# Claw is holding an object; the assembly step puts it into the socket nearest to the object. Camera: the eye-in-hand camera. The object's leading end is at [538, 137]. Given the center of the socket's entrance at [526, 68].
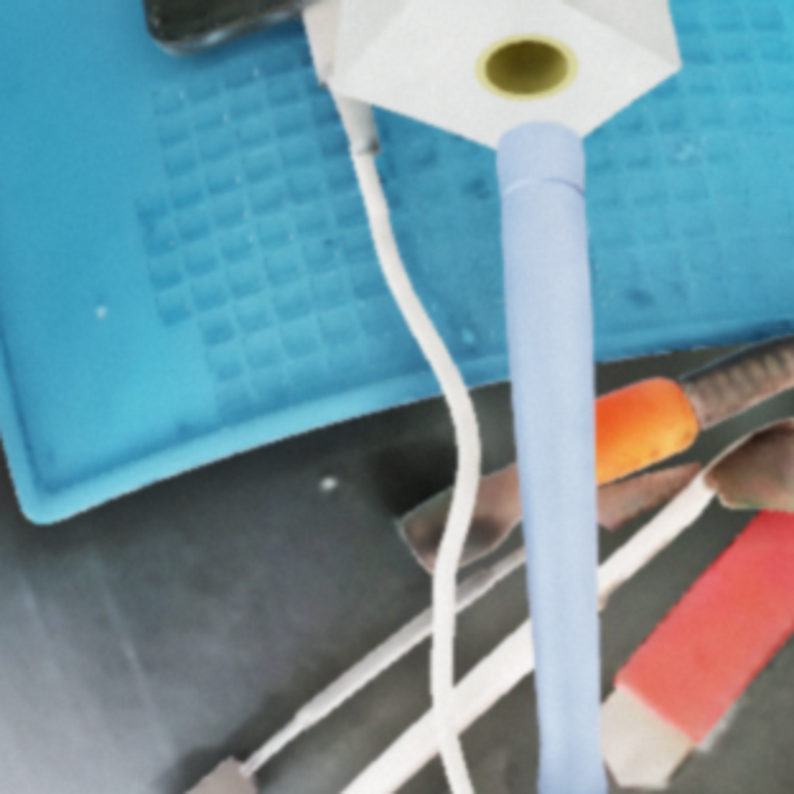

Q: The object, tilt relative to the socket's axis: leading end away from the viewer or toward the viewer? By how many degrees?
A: 11 deg toward
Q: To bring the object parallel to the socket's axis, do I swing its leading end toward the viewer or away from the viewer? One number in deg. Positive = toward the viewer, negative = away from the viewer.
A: -11
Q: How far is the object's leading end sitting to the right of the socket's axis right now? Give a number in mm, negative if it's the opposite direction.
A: 1.0
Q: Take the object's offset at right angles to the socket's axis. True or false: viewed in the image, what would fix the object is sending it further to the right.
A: False
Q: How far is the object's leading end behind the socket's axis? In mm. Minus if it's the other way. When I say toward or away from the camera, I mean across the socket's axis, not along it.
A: -3.2
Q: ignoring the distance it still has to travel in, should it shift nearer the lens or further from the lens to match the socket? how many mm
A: further from the lens, 3.2 mm
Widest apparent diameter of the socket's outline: 84 px
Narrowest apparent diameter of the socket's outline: 54 px
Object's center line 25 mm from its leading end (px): [547, 289]
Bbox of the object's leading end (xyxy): [496, 115, 581, 157]
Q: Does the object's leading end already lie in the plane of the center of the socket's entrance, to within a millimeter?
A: No
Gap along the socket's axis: 20.2 mm
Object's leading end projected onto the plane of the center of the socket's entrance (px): [532, 52]
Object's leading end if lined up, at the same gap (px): [532, 152]
